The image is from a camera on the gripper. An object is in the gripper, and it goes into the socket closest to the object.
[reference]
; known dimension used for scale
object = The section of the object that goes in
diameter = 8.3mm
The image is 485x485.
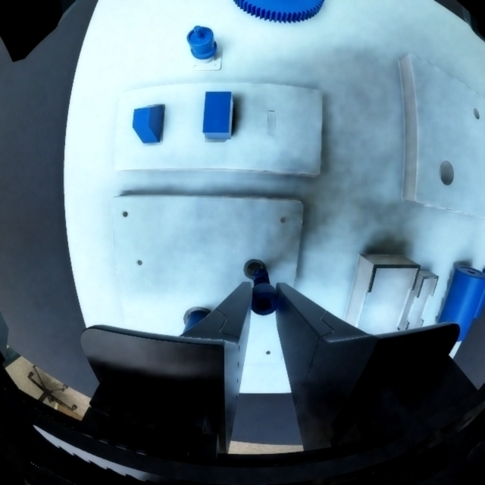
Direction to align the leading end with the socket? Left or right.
left
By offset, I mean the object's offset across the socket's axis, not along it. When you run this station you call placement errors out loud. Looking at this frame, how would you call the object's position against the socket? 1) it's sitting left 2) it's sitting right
2
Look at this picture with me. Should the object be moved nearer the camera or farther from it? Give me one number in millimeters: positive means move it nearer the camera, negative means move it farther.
+1.6 mm
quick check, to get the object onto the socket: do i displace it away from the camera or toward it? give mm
toward the camera, 1.6 mm
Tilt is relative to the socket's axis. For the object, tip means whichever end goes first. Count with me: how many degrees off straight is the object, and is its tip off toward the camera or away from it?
5 degrees, toward the camera.
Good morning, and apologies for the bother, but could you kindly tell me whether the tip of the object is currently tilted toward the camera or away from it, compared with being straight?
Toward
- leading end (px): [260, 274]
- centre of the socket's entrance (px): [254, 269]
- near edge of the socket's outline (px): [253, 262]
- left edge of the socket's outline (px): [247, 270]
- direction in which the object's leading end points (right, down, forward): [0.01, -0.34, 0.94]
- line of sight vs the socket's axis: 21 degrees
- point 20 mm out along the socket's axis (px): [256, 284]
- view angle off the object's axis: 28 degrees
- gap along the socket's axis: 4.5 mm
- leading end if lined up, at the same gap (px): [255, 272]
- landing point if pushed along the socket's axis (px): [260, 271]
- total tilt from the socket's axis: 5 degrees
